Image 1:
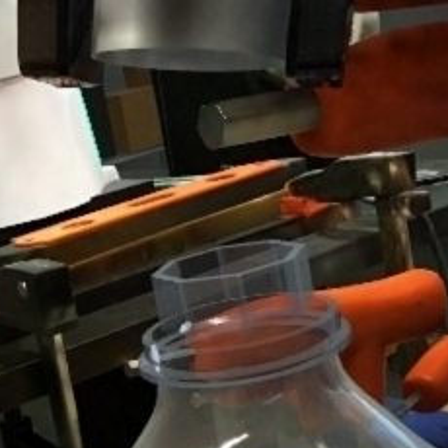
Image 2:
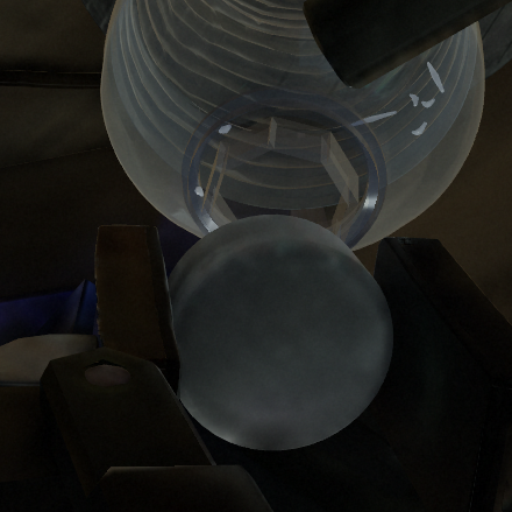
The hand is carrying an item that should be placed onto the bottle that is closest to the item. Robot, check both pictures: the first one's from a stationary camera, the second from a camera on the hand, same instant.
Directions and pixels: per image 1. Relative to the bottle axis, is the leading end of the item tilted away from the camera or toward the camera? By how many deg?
Toward, 9°
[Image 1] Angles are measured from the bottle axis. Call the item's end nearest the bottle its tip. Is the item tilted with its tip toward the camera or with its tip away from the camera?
It's tilted 9° with its tip toward the camera.
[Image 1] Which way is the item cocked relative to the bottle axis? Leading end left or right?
Left
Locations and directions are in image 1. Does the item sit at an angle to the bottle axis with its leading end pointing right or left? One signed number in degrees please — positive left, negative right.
+13
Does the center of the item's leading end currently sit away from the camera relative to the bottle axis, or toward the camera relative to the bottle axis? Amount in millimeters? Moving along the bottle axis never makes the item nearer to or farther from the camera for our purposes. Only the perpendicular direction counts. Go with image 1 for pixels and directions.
Away, 0.6 mm
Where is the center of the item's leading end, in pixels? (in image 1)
[188, 60]
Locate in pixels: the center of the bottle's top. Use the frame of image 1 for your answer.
[227, 260]
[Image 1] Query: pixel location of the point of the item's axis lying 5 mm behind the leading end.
[190, 22]
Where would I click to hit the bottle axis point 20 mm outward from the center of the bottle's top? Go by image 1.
[201, 117]
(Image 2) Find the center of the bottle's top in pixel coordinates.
[277, 209]
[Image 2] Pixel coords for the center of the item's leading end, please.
[264, 316]
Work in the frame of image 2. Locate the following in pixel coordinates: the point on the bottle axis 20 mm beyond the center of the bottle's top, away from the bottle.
[270, 286]
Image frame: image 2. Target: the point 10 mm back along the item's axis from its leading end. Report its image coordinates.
[279, 353]
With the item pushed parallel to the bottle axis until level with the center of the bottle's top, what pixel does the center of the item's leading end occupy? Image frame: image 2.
[274, 206]
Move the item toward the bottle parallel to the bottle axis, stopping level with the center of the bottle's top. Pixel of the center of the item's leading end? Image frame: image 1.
[224, 259]
